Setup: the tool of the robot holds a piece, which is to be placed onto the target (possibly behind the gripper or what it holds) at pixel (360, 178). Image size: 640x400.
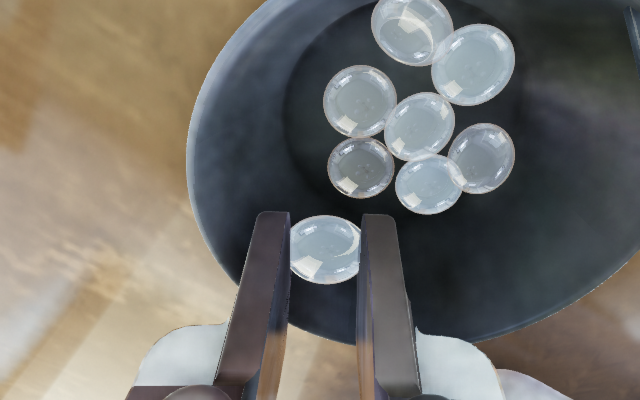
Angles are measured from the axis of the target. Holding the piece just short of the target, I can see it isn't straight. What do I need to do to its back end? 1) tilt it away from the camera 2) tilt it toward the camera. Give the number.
2

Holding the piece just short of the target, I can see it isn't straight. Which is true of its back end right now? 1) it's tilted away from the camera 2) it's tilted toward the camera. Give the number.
1

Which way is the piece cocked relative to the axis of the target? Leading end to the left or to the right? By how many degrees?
3° left

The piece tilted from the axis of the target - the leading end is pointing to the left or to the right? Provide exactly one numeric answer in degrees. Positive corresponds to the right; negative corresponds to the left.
-3

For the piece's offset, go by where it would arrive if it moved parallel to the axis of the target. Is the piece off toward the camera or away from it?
away

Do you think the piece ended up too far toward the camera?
No

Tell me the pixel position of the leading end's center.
(326, 239)

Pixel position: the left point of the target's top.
(339, 176)

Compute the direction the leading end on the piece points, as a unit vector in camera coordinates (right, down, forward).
[0.05, -0.66, 0.75]

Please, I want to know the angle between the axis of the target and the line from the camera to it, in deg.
30

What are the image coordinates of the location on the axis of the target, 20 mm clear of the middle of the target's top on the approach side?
(359, 220)

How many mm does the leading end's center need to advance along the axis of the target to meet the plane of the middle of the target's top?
24.1 mm

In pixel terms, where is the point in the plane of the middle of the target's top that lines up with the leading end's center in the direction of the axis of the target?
(333, 185)

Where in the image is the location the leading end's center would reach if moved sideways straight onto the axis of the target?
(359, 230)

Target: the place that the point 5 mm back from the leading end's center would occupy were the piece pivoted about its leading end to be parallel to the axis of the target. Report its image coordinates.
(324, 253)
